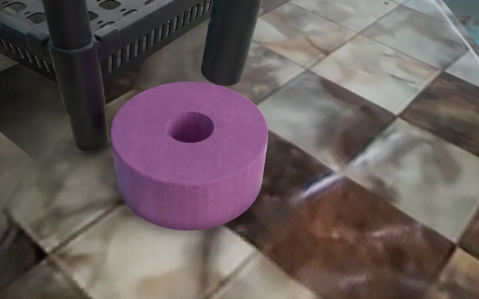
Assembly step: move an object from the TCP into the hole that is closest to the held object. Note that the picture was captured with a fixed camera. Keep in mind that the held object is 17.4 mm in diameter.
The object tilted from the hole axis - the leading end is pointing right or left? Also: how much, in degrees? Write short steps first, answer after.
Leading end at [221, 71]
20 mm back along its center line: [230, 31]
If it were straight, that would be at [223, 28]
The difference has a component of 6.9 px right
At about 2.6 px/mm, that's 6.9 / 2.6 = 2.7 mm
Its upper end leans asin(2.7 / 20) = 8° that way, so its leading end points left
Final answer: left, 8°
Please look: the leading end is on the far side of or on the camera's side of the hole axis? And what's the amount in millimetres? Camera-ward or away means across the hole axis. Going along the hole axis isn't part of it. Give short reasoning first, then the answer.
Leading end at [221, 71], hole at [190, 126]
Gap along the axis ≈ 33.6 mm
Pushed straight in, it lands at [219, 132]
Its miss has a component of 5.0 px towards the camera
Scale that way ≈ 1.43 px/mm
Offset = 5.0 / 1.43 = 3.5 mm
Final answer: camera's side, 3.5 mm
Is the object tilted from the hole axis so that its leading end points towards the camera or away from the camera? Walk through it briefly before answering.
Leading end at [221, 71]
20 mm back along its center line: [230, 31]
If it were straight, that would be at [223, 28]
The difference has a component of 2.6 px towards the camera
At about 1.34 px/mm, that's 2.6 / 1.34 = 1.9 mm
Its upper end leans asin(1.9 / 20) = 5° that way, so its leading end points away from the camera
Final answer: away
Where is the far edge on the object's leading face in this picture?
[221, 57]
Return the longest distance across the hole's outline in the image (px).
48 px
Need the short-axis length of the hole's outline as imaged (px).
31 px
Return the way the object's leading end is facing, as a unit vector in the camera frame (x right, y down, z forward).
[-0.20, 0.65, 0.74]
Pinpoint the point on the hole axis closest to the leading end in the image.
[189, 65]
